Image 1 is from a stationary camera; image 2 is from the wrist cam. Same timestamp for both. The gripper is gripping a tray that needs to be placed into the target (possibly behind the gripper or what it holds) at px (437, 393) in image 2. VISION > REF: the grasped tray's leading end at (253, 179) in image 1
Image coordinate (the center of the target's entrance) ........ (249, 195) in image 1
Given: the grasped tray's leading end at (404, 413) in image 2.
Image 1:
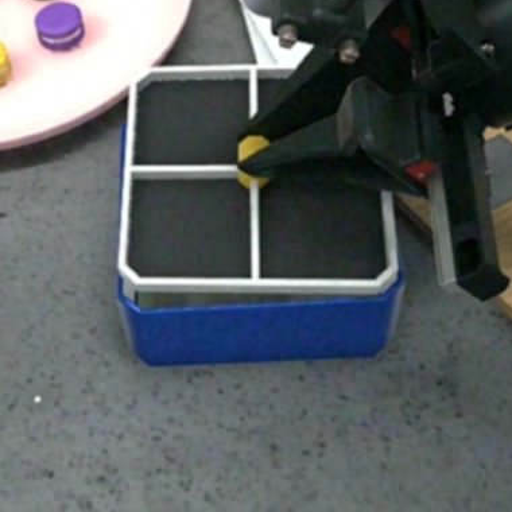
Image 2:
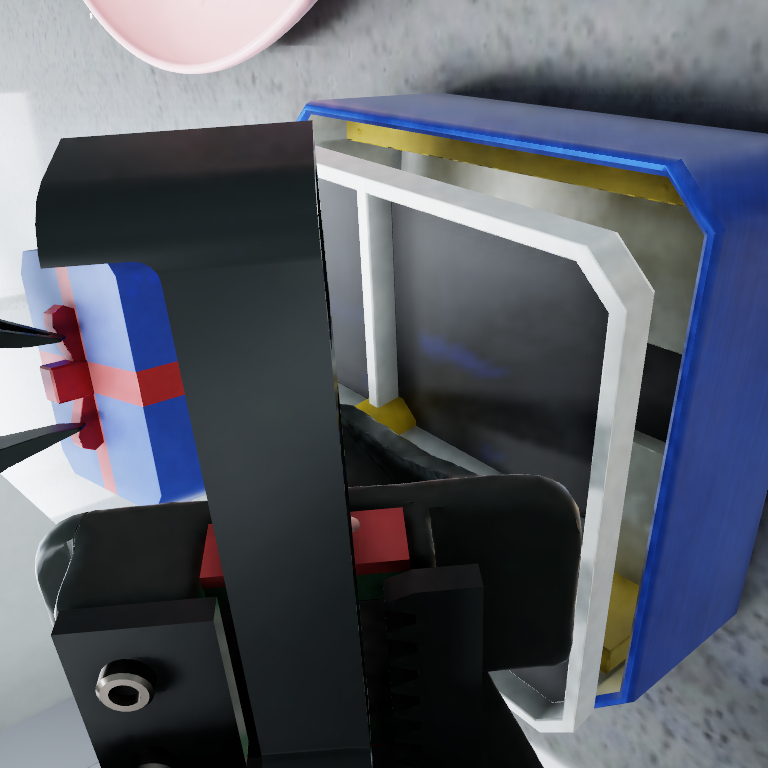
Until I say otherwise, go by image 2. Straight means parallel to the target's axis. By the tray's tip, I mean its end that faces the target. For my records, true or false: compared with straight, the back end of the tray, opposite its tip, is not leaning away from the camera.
False

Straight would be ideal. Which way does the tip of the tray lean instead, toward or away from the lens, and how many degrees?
Toward the lens, 3°

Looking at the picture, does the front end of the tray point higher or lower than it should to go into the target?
higher

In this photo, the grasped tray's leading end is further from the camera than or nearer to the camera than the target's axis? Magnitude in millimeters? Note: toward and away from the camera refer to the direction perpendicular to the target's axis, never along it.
Nearer, 1.0 mm

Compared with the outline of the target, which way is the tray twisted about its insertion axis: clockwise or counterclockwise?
It's twisted clockwise.

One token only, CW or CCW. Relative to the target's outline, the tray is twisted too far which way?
CW
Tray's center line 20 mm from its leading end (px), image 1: (255, 153)
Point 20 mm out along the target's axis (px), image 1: (249, 165)
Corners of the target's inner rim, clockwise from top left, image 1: (124, 113), (364, 93), (402, 295), (120, 310)
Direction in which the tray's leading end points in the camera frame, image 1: [0.12, 0.47, 0.88]
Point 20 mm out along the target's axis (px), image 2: (371, 417)
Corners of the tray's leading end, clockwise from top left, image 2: (225, 116), (666, 241), (594, 727), (278, 496)
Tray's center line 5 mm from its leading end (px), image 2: (388, 423)
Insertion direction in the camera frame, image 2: [0.75, -0.26, 0.61]
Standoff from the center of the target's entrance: 11.8 mm
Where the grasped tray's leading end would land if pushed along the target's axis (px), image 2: (442, 398)
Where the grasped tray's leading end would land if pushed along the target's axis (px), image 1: (254, 196)

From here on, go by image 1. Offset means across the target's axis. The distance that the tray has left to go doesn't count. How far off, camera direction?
0.7 mm too close to the camera.

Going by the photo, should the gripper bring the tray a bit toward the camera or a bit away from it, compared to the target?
A bit away from the camera, 0.7 mm.
